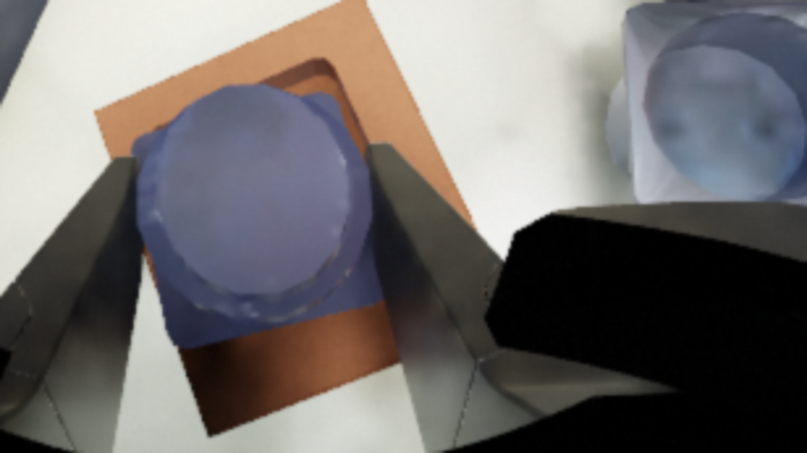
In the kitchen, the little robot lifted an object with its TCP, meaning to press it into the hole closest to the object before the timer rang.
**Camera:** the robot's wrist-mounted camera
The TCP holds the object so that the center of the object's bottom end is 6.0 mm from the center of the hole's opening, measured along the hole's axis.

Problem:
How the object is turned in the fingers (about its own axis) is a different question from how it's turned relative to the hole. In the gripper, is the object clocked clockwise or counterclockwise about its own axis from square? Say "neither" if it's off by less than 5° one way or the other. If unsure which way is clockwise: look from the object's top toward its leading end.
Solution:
Counterclockwise
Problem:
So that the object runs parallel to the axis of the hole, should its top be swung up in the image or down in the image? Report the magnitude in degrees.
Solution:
Down, 3°
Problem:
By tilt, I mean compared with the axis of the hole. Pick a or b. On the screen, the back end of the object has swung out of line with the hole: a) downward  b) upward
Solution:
b
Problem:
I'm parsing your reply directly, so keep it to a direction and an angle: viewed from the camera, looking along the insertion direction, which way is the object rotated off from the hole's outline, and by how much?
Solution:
clockwise 8°
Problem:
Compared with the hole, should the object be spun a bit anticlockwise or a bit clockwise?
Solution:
anticlockwise
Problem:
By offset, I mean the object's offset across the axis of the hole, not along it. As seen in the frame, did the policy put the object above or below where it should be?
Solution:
Below
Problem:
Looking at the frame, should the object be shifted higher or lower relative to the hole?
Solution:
Higher
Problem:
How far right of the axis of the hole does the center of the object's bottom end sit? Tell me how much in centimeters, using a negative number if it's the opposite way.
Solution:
-0.23
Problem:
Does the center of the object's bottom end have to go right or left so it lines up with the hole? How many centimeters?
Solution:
Right, 0.23 cm
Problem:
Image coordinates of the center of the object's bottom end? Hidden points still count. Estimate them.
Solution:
(256,216)
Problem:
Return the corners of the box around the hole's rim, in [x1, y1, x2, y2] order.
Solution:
[141, 51, 415, 326]
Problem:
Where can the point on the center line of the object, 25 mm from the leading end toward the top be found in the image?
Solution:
(252,190)
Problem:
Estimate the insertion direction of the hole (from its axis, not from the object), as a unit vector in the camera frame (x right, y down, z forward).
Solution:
[0.18, 0.20, 0.96]
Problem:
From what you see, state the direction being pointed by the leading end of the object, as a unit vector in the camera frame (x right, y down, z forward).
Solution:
[0.06, 0.26, 0.96]
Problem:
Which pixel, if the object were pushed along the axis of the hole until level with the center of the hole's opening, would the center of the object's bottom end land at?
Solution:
(260,220)
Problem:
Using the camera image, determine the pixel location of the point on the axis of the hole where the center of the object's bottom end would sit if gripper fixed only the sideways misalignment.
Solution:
(267,181)
